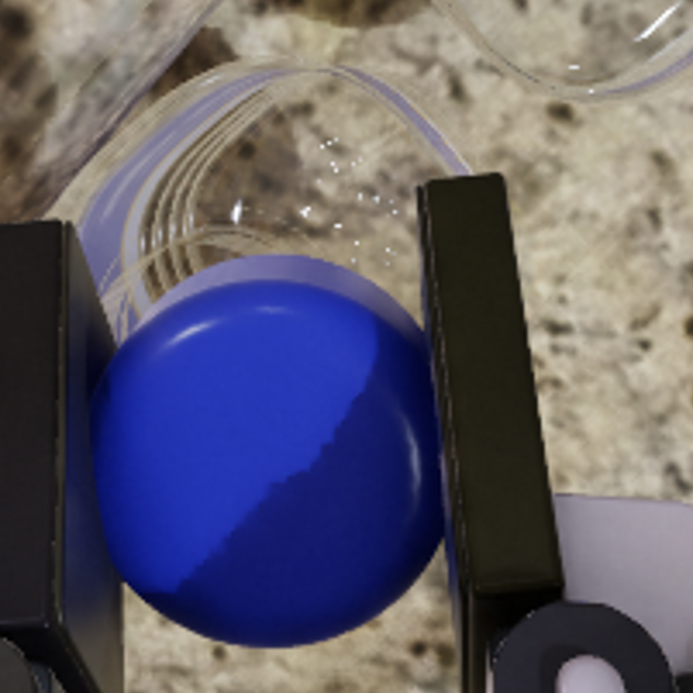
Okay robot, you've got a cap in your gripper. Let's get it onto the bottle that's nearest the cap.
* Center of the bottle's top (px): (198, 359)
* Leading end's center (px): (278, 425)
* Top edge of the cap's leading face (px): (278, 253)
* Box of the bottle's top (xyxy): [87, 245, 312, 470]
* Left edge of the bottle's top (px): (85, 356)
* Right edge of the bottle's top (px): (314, 362)
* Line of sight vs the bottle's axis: 15°
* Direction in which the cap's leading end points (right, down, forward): [0.05, -0.20, 0.98]

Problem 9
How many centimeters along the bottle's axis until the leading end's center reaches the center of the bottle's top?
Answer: Can't tell exactly from nearly end-on: probably 1.80 to 3.70 cm. A look from the side would help.
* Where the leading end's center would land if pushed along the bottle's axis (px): (320, 366)

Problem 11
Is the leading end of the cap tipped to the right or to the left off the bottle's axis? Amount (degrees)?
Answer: Left, 6°

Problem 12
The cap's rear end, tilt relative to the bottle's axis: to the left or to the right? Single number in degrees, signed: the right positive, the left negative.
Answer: 6

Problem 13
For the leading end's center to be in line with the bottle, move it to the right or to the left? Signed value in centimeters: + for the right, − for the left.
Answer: -1.35

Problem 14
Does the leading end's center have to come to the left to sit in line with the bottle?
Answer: Yes
